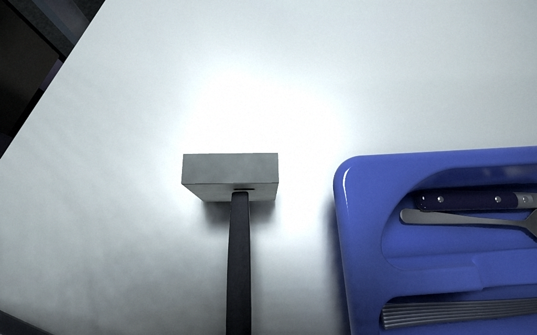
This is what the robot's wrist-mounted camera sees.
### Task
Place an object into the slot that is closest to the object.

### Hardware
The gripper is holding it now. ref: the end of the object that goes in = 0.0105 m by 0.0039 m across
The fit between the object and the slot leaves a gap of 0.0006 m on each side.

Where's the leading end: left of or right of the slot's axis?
left
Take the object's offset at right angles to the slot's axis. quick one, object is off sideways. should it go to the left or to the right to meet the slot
to the right
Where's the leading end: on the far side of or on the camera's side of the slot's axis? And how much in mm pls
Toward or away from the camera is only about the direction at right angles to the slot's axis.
Unclear from this view: somewhere between 5.0 mm to the camera's side and 8.0 mm to the far side. A closer look or another angle would help.
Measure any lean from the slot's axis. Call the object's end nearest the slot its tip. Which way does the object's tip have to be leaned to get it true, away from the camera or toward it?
Toward
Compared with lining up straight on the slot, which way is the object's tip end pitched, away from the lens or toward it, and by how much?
Away from the lens, 4°
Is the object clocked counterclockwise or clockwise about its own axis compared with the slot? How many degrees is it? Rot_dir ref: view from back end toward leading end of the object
counterclockwise, 5 deg
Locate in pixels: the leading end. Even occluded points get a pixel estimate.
(240, 191)
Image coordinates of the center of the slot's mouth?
(244, 189)
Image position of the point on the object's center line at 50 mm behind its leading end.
(238, 283)
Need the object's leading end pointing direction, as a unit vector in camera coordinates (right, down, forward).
[-0.02, -0.94, 0.35]
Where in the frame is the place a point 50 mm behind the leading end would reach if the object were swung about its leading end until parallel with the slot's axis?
(239, 283)
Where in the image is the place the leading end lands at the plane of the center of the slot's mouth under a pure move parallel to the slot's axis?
(240, 189)
